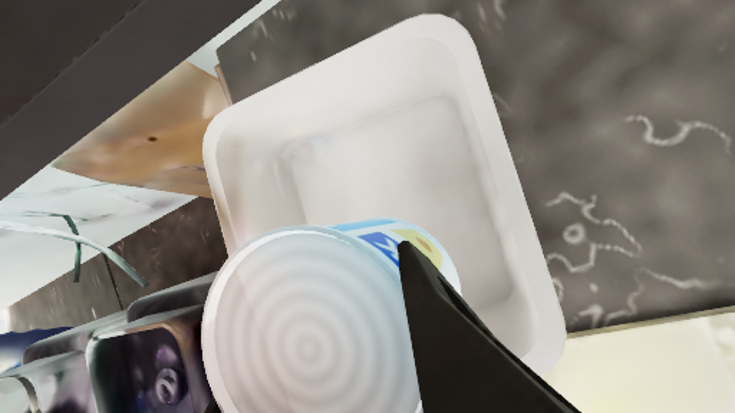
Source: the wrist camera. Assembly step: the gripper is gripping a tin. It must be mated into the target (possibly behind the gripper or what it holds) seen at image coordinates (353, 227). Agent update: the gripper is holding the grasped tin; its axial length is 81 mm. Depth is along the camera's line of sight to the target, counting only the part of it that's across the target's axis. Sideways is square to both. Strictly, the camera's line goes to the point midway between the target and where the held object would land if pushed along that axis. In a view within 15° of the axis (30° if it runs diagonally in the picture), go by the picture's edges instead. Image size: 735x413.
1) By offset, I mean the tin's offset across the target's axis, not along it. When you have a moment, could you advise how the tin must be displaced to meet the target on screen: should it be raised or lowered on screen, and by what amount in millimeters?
Raised, 35.2 mm
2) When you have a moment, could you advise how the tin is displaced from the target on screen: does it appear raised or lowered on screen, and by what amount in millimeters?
Lowered, 35.2 mm
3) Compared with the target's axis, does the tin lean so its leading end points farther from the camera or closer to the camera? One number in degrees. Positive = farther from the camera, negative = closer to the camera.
+1
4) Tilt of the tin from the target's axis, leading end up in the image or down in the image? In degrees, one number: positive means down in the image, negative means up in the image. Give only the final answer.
+1
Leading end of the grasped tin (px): (383, 291)
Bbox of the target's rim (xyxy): [207, 20, 553, 397]
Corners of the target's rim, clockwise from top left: (207, 132), (444, 20), (553, 358), (278, 397)
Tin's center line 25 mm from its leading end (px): (367, 304)
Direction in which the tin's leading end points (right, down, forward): [0.33, 0.00, 0.94]
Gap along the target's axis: 2.9 mm
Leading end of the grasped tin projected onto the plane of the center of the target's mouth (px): (385, 290)
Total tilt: 2°
